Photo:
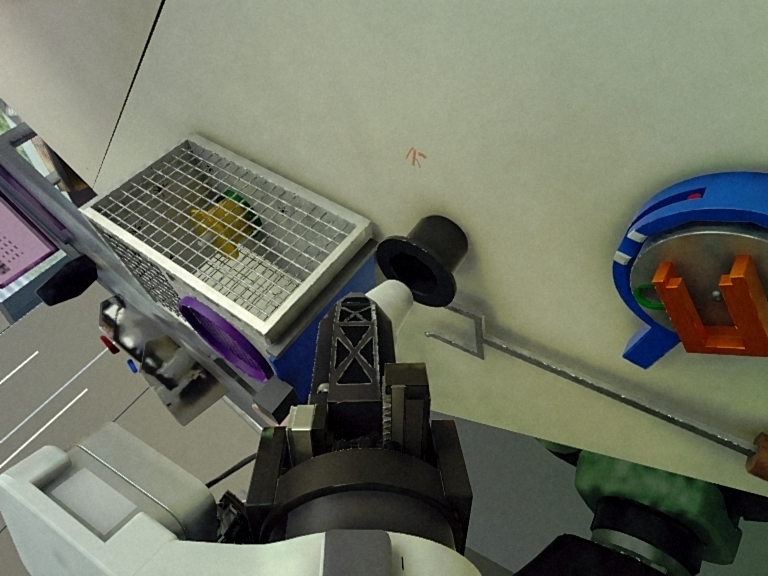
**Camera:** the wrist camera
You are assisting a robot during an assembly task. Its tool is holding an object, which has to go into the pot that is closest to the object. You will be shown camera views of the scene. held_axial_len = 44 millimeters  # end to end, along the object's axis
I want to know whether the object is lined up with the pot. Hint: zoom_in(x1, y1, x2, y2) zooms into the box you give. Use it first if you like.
zoom_in(340, 240, 460, 360)
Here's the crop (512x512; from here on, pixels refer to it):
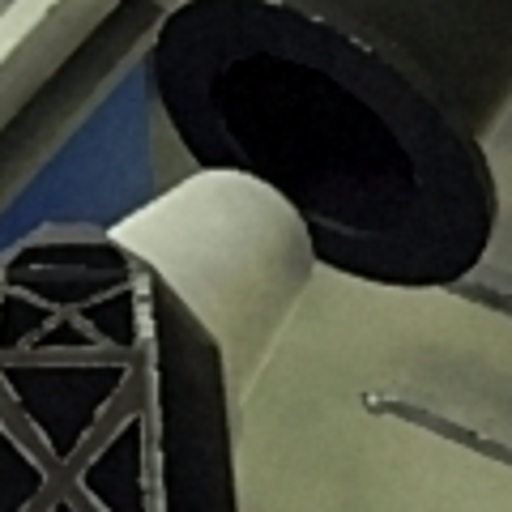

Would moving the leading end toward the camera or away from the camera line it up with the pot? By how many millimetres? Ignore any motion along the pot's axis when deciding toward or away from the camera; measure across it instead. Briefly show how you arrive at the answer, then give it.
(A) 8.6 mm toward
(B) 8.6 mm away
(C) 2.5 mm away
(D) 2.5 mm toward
Leading end at (241, 241), pot at (313, 149)
Gap along the axis ≈ 15.4 mm
Pushed straight in, it lands at (308, 157)
Its miss has a component of 10.1 px away from the camera
Scale that way ≈ 4.04 px/mm
Offset = 10.1 / 4.04 = 2.5 mm
Final answer: D

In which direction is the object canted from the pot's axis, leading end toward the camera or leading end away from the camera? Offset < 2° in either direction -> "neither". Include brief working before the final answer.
If it were straight, the object would be seen about 63° from end-on
It's seen about 41° from end-on
Its tail end leans 63 - 41 = 22° toward the camera, so its leading end points away from the camera
Final answer: Away

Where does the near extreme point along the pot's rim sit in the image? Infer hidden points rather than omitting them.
(355, 97)

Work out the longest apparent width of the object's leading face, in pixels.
164 px

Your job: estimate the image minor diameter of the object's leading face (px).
123 px

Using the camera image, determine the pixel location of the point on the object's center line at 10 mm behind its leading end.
(203, 281)

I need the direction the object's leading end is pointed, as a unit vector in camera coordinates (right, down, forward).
[0.47, -0.47, 0.75]

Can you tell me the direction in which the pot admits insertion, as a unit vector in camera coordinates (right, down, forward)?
[0.57, -0.68, 0.46]
